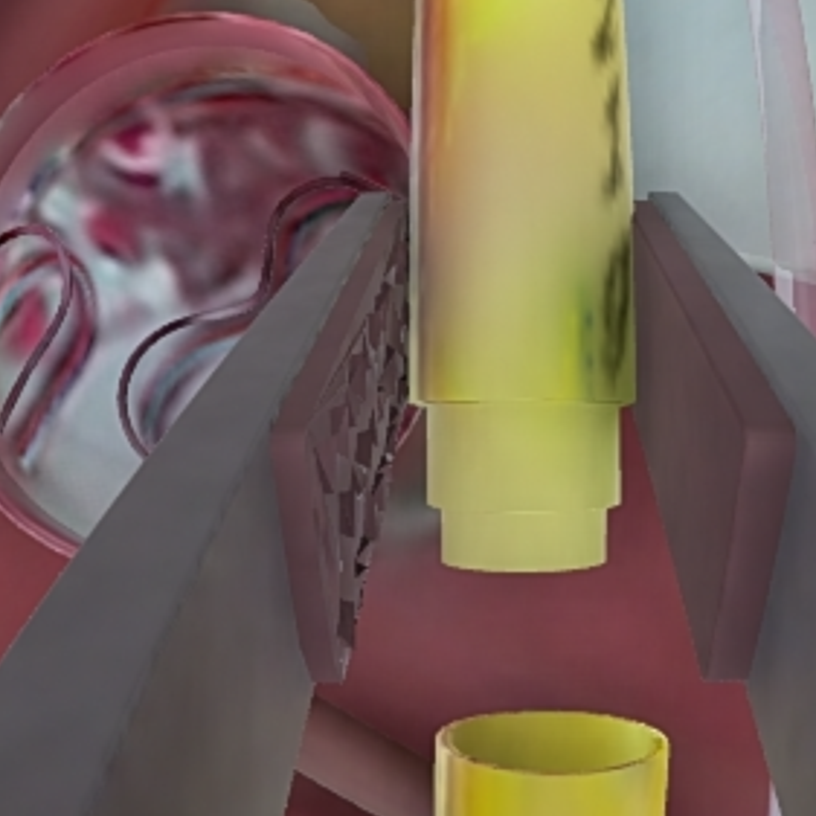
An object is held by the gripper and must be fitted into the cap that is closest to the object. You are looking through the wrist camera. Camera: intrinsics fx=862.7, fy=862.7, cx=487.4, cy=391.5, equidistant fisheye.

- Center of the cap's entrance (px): [552, 740]
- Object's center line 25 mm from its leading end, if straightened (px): [528, 324]
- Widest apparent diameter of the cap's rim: 202 px
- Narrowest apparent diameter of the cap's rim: 58 px
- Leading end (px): [523, 560]
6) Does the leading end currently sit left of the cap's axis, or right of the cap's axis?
Left
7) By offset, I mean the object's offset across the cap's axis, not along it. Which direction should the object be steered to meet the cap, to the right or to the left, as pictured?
It should be steered to the right.
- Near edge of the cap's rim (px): [553, 773]
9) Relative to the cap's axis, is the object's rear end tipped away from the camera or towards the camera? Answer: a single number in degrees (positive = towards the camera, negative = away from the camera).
3
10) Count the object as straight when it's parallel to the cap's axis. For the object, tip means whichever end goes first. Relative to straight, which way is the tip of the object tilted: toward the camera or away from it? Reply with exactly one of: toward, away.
away
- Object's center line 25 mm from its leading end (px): [522, 322]
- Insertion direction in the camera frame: [-0.02, 0.99, -0.10]
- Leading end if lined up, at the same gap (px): [558, 563]
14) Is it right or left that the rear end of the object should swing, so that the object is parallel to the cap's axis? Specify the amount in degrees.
1° right
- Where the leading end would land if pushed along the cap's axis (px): [519, 731]
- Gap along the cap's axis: 18.8 mm
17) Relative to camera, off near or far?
Far
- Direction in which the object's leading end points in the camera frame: [0.00, 1.00, -0.06]
